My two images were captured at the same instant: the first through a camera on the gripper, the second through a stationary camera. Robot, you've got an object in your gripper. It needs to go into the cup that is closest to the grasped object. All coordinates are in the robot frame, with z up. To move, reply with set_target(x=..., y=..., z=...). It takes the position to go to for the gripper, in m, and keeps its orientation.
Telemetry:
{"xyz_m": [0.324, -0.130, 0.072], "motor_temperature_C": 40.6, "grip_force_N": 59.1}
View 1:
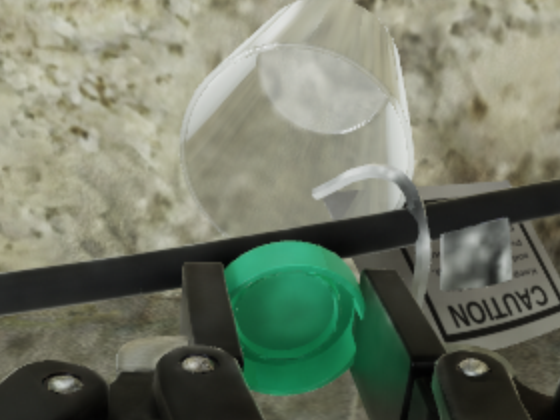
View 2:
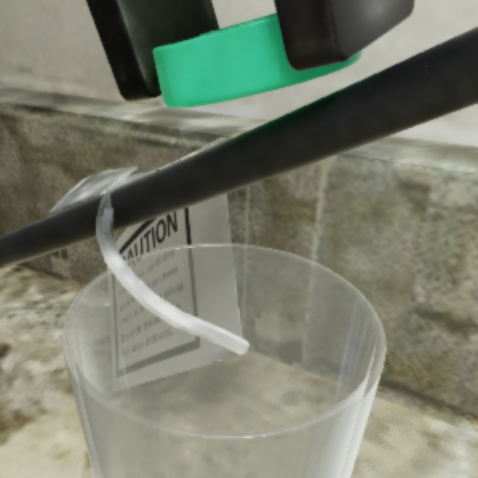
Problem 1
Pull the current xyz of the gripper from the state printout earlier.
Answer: [0.324, -0.130, 0.072]

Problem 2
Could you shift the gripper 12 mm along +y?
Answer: set_target(x=0.324, y=-0.118, z=0.072)
